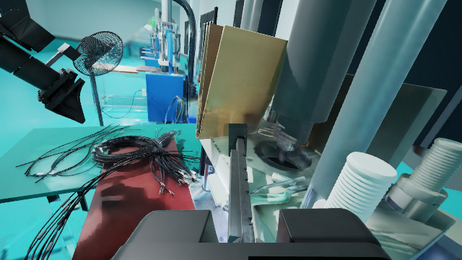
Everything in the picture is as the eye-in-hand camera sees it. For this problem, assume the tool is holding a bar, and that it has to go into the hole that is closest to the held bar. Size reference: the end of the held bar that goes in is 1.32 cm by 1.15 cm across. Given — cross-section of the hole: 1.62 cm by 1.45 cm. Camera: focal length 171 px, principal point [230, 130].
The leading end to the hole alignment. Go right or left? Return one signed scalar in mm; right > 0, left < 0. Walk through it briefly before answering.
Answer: Leading end at [239, 141], hole at [241, 139]
Gap along the axis ≈ 12.7 mm
Pushed straight in, it lands at [239, 138]
Its miss has a component of 1.4 px left
Scale that way ≈ 0.52 px/mm
Offset = 1.4 / 0.52 = 2.7 mm
Answer: 2.7

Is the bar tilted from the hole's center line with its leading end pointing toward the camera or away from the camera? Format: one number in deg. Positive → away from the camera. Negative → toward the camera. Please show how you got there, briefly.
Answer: Leading end at [239, 141]
50 mm back along its center line: [240, 157]
If it were straight, that would be at [241, 156]
The difference has a component of 0.3 px away from the camera
At about 0.53 px/mm, that's 0.3 / 0.53 = 0.6 mm
Its back end leans asin(0.6 / 50) = 1° that way, so its leading end points toward the camera
Answer: -1

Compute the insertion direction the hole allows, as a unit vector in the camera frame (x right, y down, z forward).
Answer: [0.00, -0.41, 0.91]
